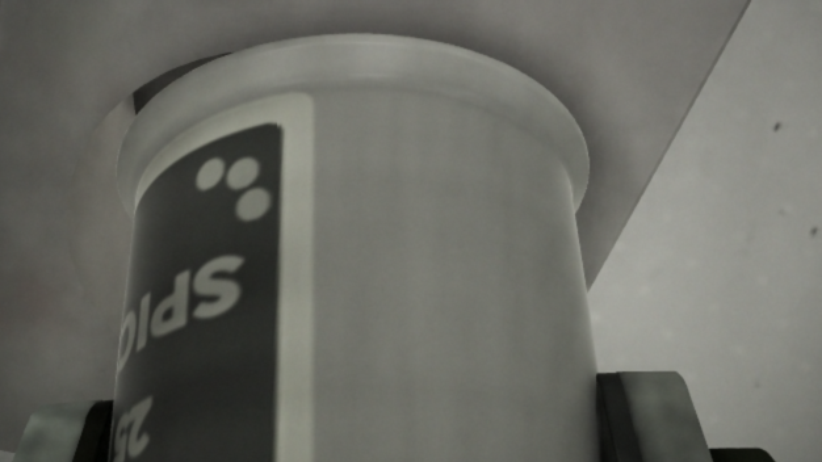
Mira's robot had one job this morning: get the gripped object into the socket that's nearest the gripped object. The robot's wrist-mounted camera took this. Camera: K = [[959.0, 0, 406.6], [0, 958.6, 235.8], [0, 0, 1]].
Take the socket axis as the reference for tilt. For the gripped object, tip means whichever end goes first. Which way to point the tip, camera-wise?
Away from the camera.
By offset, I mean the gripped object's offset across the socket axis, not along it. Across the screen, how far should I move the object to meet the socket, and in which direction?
7.0 mm to the left
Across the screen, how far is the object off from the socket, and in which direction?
7.0 mm to the right
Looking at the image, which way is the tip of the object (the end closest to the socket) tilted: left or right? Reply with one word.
left
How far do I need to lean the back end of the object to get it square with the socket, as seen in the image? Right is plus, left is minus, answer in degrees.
-3°
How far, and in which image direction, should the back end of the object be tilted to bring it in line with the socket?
3° to the left
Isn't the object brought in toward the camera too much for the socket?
Yes
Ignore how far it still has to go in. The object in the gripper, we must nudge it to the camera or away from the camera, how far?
Away from the camera, 15.5 mm.
